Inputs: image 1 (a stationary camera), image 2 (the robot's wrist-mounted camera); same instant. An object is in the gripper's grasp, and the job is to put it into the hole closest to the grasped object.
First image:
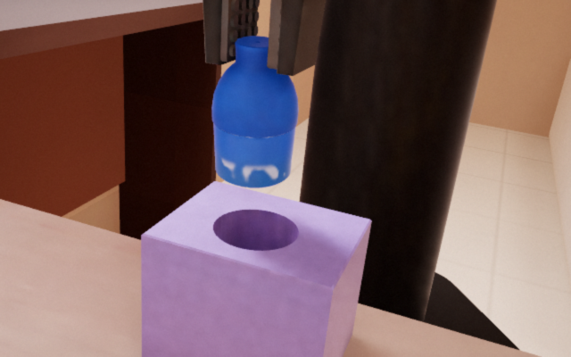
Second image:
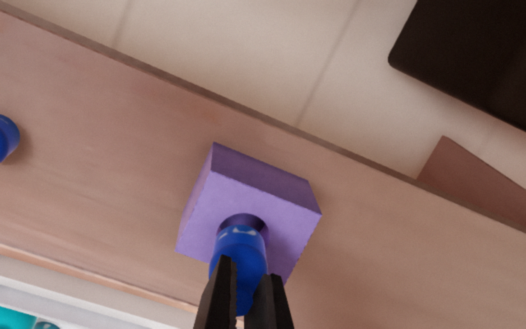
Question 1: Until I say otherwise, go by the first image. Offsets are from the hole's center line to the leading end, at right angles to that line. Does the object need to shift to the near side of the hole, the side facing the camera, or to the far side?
near
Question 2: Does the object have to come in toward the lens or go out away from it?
in
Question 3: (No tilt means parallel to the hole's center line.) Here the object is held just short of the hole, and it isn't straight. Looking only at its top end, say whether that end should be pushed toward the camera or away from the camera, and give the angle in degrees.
Away from the camera, 5°
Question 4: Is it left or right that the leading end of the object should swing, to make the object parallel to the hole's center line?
Left
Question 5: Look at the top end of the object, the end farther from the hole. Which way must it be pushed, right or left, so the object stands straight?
Right
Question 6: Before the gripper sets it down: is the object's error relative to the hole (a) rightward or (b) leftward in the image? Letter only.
b
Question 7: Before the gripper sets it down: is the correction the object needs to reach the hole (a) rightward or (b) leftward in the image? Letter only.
a
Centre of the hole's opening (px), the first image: (256, 228)
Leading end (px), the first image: (253, 170)
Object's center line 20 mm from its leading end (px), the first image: (255, 111)
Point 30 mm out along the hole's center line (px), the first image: (263, 139)
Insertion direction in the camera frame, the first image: [-0.09, 0.92, 0.39]
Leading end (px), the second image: (239, 245)
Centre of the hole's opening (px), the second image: (243, 237)
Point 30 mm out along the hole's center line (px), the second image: (244, 269)
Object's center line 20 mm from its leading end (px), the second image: (238, 271)
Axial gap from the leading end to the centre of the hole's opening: 17.6 mm
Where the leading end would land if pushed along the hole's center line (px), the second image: (238, 228)
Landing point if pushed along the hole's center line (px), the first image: (249, 220)
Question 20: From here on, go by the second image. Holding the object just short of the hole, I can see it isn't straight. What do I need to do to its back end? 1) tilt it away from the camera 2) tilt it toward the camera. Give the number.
2
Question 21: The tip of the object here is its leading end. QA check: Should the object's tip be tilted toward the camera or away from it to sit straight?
The tip should be tilted 5° away from the camera.
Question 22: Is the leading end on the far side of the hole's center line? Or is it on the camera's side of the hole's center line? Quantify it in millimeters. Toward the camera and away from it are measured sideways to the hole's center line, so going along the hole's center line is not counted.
5.4 mm to the camera's side
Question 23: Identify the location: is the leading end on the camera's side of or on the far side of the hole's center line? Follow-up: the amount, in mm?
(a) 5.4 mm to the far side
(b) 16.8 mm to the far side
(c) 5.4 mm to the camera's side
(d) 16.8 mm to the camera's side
c
